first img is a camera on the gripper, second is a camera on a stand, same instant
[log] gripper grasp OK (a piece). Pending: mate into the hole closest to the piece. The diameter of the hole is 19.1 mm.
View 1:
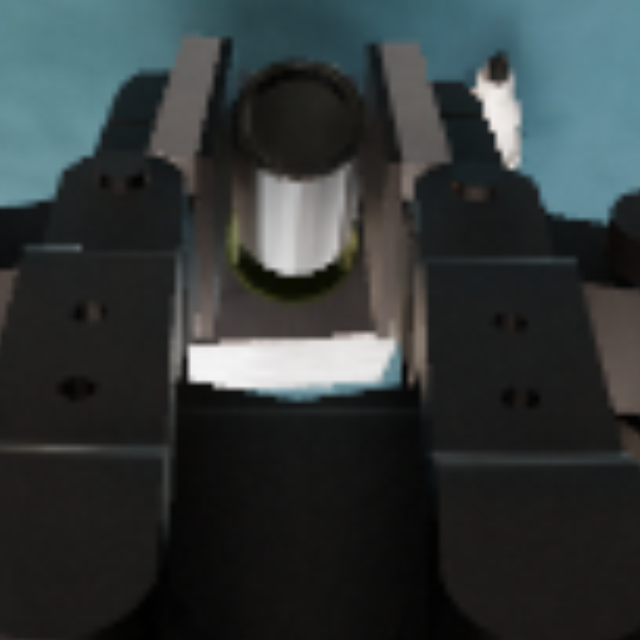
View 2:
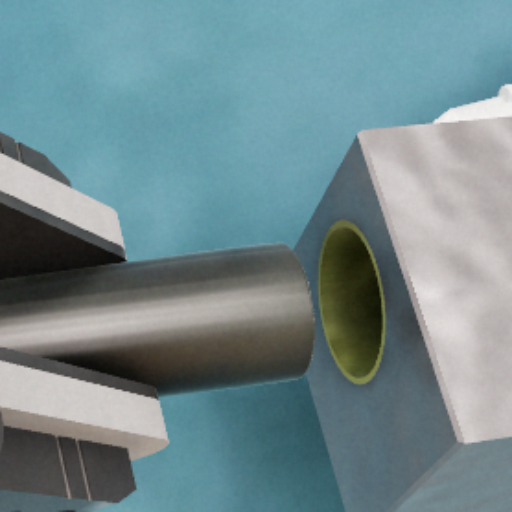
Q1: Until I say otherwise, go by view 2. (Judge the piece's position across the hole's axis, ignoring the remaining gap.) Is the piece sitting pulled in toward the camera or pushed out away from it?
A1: Pushed out away from the camera, 0.9 mm.
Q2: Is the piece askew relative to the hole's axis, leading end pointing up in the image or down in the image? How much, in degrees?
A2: 0°
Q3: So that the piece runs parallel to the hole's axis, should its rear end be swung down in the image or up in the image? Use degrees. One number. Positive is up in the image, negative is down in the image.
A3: 0
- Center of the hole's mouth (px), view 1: (292, 239)
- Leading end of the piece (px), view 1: (294, 218)
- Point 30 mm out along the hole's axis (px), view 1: (296, 172)
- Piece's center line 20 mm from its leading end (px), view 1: (296, 172)
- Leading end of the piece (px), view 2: (288, 311)
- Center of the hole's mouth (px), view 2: (349, 302)
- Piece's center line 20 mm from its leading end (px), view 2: (133, 331)
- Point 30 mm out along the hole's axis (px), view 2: (117, 331)
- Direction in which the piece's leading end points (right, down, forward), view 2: [0.97, -0.13, 0.23]
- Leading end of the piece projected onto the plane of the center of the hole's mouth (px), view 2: (347, 303)
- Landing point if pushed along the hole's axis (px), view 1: (293, 234)
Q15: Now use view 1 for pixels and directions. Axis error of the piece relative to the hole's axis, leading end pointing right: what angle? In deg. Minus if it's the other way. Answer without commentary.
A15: 1
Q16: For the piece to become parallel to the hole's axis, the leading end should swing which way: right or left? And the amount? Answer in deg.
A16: 1° left
